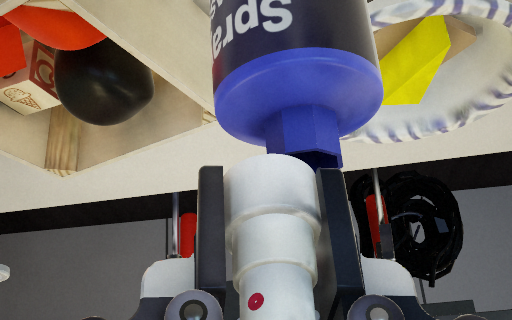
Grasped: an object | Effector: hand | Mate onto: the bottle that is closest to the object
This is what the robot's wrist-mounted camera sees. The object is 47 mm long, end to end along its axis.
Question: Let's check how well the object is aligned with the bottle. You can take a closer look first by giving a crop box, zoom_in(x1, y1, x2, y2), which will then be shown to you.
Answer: zoom_in(210, 60, 470, 320)
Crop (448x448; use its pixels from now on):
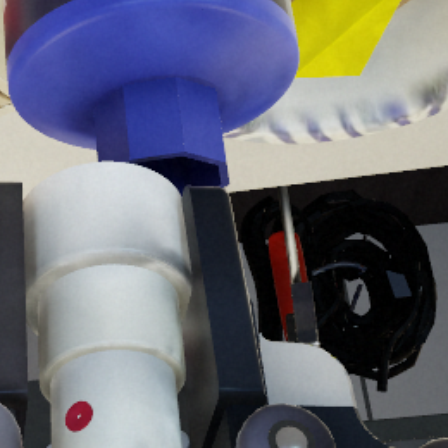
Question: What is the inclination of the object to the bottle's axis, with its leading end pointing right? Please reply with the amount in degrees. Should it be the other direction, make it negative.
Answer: -1
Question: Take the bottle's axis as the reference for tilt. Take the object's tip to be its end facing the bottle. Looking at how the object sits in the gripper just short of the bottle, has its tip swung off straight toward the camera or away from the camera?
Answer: Its tip has swung 16° away from the camera.
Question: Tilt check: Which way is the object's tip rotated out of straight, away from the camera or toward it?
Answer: The tip is rotated 16° away from the camera.
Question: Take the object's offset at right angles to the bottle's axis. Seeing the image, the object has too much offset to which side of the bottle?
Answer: The left
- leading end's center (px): x=101, y=217
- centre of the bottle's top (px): x=165, y=183
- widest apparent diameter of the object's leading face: 168 px
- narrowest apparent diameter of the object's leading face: 108 px
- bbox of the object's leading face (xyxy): [17, 160, 184, 268]
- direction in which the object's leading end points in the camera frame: [-0.05, -0.74, 0.68]
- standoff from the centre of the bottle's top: 5.2 mm
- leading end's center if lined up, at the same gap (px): x=169, y=212
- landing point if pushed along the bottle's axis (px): x=98, y=189
